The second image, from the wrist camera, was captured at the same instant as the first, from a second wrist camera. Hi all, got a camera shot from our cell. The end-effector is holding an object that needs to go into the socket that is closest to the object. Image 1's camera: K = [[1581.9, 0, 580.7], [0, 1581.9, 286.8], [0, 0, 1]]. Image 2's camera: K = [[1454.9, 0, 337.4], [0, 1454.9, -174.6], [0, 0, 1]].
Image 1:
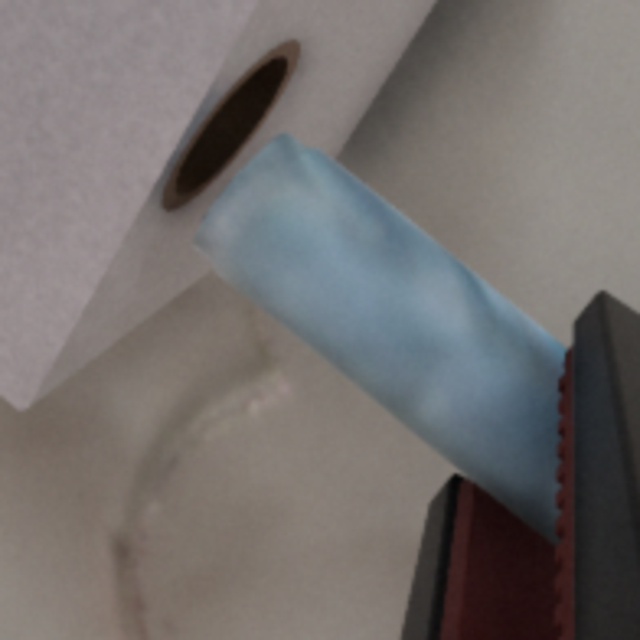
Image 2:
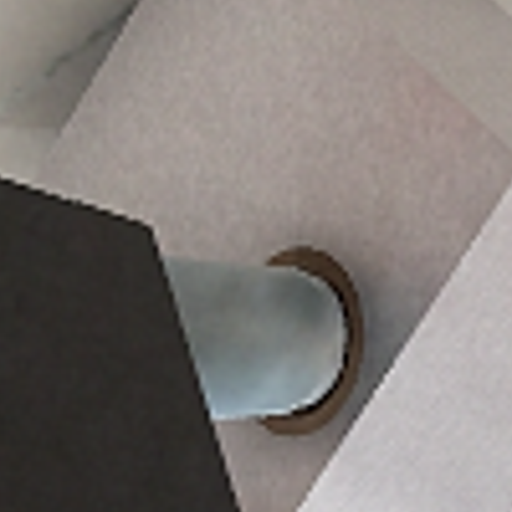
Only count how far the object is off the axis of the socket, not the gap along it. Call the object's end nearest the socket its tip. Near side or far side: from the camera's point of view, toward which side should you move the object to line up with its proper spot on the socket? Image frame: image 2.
Far side
